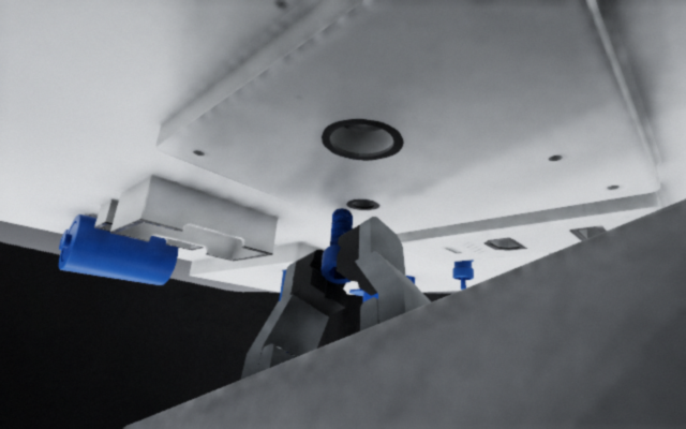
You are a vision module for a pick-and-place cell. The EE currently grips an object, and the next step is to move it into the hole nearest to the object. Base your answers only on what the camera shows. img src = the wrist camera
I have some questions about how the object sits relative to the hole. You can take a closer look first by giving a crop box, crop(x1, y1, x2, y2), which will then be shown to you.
crop(280, 170, 390, 280)
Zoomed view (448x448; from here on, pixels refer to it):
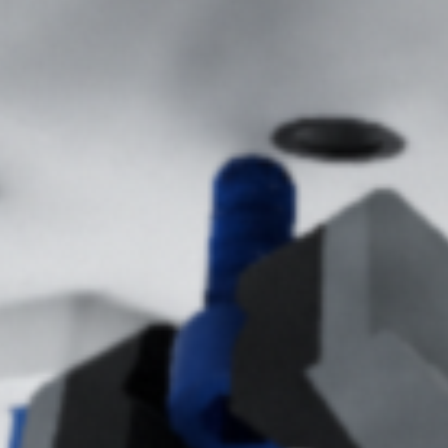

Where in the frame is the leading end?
(255, 185)

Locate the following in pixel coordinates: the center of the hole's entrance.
(338, 141)

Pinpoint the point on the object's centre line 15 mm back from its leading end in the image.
(248, 301)

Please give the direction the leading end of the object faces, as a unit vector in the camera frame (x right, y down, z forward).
[0.04, -0.69, 0.72]

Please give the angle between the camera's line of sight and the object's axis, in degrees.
44

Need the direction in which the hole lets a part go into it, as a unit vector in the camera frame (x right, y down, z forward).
[0.08, -0.95, 0.32]

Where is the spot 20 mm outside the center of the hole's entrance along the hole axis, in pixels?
(325, 347)

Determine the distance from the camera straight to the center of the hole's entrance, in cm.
15.0 cm

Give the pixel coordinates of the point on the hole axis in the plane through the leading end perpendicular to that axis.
(335, 179)

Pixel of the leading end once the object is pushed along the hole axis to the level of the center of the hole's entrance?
(258, 148)

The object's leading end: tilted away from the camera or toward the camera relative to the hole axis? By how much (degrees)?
28 deg away

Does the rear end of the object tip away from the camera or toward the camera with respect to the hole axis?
toward

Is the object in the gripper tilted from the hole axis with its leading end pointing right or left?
left

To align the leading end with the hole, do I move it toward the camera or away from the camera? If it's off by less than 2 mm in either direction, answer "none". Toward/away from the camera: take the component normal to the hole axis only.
toward

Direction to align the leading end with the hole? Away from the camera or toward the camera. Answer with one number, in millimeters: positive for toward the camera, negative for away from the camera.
3.5
